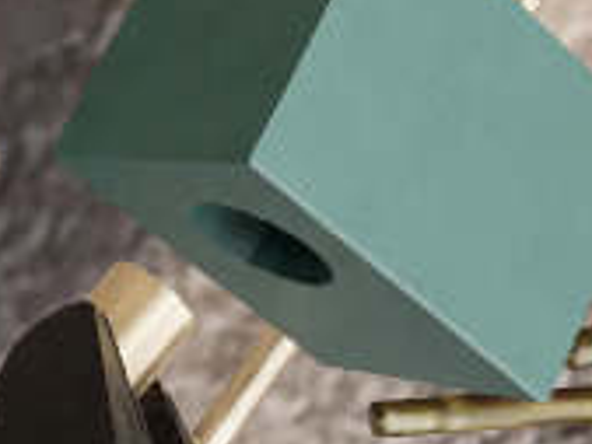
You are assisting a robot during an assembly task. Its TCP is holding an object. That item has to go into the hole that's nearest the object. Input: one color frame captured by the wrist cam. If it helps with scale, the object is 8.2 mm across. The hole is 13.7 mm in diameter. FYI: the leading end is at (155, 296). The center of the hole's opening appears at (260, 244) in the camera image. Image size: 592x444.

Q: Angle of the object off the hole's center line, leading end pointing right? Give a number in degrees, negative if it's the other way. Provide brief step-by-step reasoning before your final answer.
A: Leading end at (155, 296)
10 mm back along its center line: (77, 387)
If it were straight, that would be at (99, 403)
The difference has a component of 26.6 px left
At about 12.65 px/mm, that's 26.6 / 12.65 = 2.1 mm
Its back end leans asin(2.1 / 10) = 12° that way, so its leading end points right
=> +12
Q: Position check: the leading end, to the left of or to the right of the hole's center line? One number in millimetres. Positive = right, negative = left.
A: -5.9
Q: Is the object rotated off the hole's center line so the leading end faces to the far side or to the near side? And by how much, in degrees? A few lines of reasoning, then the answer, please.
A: If it were straight, the object would be seen about 76° from end-on
It's seen about 74° from end-on
Its back end leans 76 - 74 = 2° to the near side, so its leading end points to the far side
=> Far side, 2°
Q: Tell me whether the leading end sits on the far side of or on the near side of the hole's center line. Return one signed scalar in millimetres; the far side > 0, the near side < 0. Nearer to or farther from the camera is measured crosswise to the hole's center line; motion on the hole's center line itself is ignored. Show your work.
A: Leading end at (155, 296), hole at (260, 244)
Gap along the axis ≈ 11.2 mm
Pushed straight in, it lands at (215, 180)
Its miss has a component of 36.6 px to the near side
Scale that way ≈ 3.5 px/mm
Offset = 36.6 / 3.5 = 10.5 mm
=> -10.5
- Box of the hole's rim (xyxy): [189, 202, 333, 285]
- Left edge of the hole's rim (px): (188, 208)
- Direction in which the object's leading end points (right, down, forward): [0.65, -0.69, 0.30]
